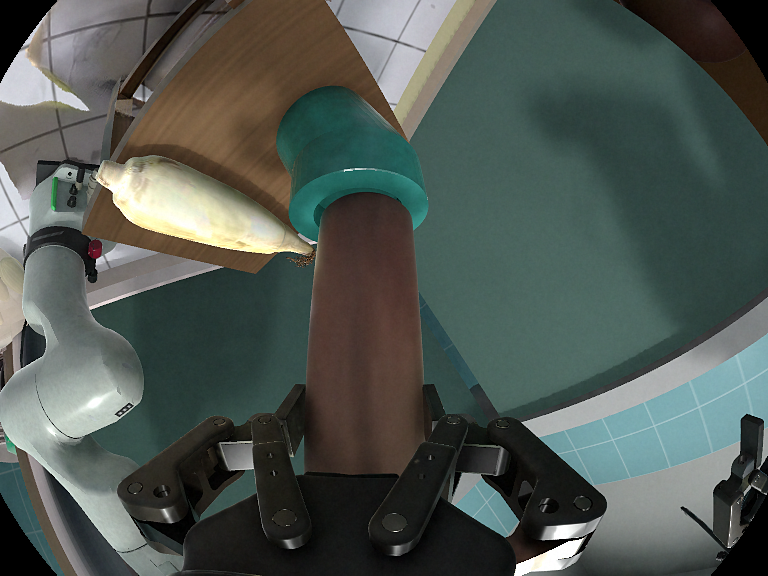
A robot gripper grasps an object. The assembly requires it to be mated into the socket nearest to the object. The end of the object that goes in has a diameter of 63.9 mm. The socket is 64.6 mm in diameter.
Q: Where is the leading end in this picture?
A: [366, 221]
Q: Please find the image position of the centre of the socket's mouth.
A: [359, 216]
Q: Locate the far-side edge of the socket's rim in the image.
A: [361, 238]
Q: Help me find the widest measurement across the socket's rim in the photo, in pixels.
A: 91 px
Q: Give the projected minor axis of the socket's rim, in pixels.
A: 50 px
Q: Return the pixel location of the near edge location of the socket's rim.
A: [356, 187]
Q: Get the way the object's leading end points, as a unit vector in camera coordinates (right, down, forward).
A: [-0.02, -0.90, 0.44]
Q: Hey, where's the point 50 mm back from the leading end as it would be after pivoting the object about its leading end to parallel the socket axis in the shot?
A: [371, 289]
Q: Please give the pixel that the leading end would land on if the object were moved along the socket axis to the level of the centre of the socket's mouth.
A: [365, 214]
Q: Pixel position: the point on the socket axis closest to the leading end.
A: [359, 222]
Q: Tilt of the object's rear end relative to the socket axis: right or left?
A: left
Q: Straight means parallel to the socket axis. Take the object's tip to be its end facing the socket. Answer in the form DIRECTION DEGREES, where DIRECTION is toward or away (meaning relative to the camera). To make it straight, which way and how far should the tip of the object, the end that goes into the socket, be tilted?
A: toward 7
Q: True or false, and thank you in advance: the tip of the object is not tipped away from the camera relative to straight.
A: False
